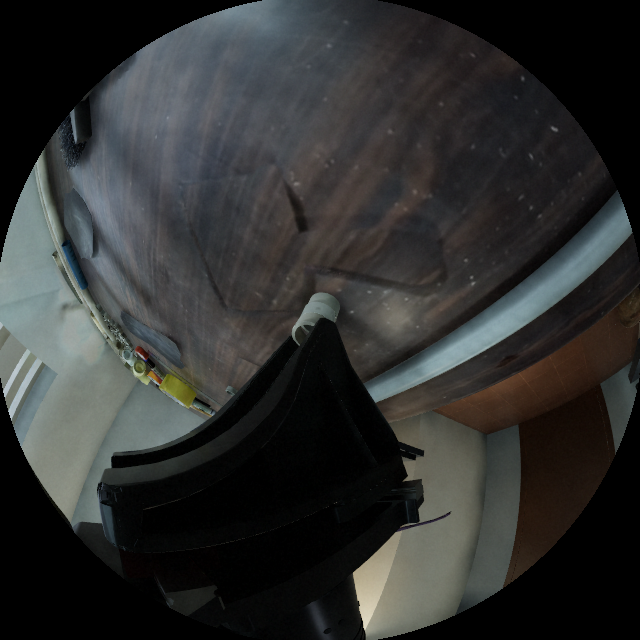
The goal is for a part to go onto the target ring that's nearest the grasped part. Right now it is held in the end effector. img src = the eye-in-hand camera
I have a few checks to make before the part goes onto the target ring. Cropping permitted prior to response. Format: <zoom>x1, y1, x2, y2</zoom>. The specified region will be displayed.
<zoom>280, 270, 380, 370</zoom>
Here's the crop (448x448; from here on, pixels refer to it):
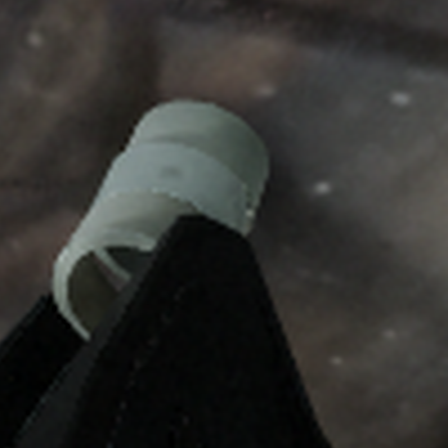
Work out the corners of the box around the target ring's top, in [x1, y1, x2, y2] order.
[85, 189, 232, 296]
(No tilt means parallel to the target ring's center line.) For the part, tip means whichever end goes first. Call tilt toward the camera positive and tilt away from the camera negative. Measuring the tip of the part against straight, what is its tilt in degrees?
-13°
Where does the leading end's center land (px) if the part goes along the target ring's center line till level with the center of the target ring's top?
[163, 237]
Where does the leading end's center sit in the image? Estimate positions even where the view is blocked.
[154, 257]
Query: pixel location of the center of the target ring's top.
[157, 245]
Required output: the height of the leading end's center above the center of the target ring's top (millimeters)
3.8 mm
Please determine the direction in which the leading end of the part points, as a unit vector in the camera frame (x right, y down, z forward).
[0.27, -0.52, 0.81]
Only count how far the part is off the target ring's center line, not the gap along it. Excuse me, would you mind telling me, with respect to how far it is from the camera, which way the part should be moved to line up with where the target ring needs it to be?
Farther from the camera
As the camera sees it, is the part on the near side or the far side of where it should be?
the near side
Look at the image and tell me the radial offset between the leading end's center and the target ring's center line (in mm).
2.1 mm
